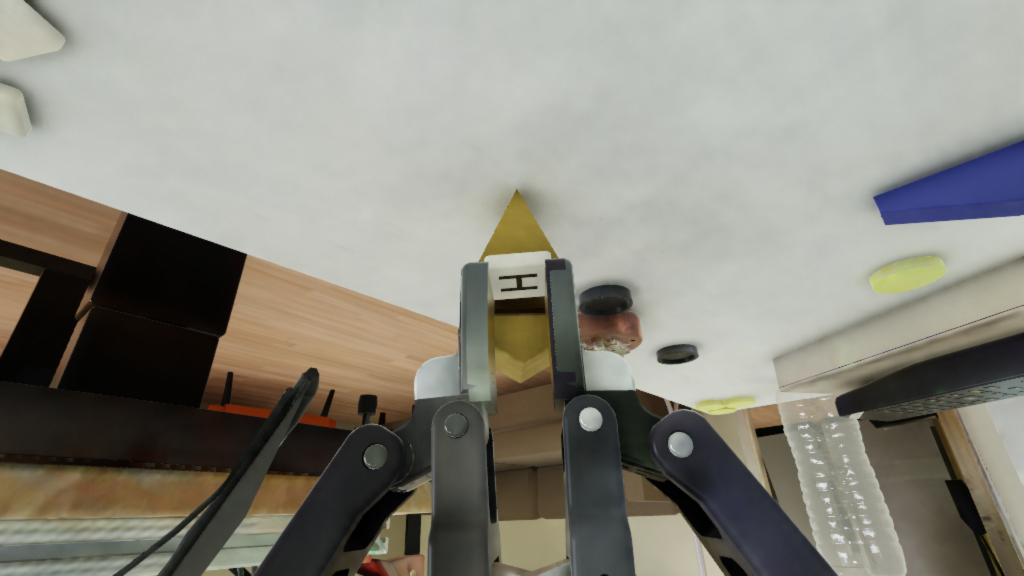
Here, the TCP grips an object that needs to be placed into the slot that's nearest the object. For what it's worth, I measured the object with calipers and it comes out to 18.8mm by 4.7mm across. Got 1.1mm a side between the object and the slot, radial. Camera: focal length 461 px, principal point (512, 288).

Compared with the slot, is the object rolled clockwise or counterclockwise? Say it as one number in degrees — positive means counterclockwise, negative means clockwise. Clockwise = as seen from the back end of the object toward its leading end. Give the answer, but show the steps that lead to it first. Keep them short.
Across its leading end, its midline runs from (490, 294) to (550, 290)
Matched to the slot, that would run from (490, 294) to (550, 291)
So it's rolled about 2° counterclockwise
Final answer: 2
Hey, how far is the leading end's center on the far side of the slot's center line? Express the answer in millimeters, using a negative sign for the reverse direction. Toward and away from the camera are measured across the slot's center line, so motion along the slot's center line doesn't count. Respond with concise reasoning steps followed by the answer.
Leading end at (520, 292), slot at (521, 304)
Gap along the axis ≈ 16.1 mm
Pushed straight in, it lands at (518, 313)
Its miss has a component of 9.4 px closer to the camera
Scale that way ≈ 2.63 px/mm
Offset = 9.4 / 2.63 = 3.6 mm
Final answer: -3.6
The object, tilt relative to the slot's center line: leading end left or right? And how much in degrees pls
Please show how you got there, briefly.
Leading end at (520, 292)
10 mm back along its center line: (519, 275)
If it were straight, that would be at (521, 277)
The difference has a component of 3.0 px left
At about 3.4 px/mm, that's 3.0 / 3.4 = 0.9 mm
Its back end leans asin(0.9 / 10) = 5° that way, so its leading end points right
Final answer: right, 5°
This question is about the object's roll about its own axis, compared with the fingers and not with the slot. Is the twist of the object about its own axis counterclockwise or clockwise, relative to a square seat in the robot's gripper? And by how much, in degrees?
counterclockwise, 2°
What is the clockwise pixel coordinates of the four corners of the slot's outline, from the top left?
(490, 295), (550, 294), (552, 313), (491, 313)
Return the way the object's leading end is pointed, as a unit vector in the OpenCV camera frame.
[0.06, 0.50, 0.86]
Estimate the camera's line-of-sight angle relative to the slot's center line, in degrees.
25°
